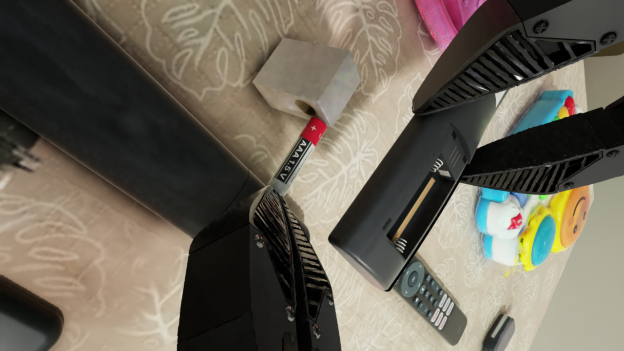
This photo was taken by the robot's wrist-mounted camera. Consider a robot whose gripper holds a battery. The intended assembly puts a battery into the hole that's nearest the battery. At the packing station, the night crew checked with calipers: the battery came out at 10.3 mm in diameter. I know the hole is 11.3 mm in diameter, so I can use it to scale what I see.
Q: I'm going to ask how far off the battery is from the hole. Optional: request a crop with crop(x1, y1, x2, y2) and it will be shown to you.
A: crop(260, 90, 360, 190)
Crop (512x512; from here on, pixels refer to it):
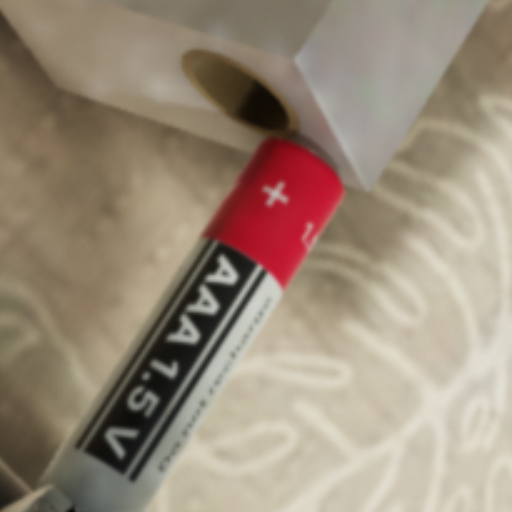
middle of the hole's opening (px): (240, 95)
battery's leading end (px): (309, 157)
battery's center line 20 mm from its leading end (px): (208, 315)
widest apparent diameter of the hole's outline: 113 px
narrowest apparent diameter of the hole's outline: 42 px
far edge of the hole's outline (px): (230, 113)
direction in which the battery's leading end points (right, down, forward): [0.51, -0.83, 0.22]
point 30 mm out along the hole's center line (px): (82, 338)
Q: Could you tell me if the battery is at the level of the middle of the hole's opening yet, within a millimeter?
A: yes
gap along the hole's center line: 0.3 mm
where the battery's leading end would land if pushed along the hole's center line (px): (311, 154)
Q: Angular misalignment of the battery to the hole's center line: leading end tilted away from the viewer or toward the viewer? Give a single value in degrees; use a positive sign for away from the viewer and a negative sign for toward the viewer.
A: 0
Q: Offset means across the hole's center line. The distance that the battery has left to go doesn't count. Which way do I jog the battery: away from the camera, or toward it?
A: toward
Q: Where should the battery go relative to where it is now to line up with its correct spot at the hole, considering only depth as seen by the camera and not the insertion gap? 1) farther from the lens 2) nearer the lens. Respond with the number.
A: 2
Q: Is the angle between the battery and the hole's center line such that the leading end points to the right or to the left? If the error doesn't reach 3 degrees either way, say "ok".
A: ok
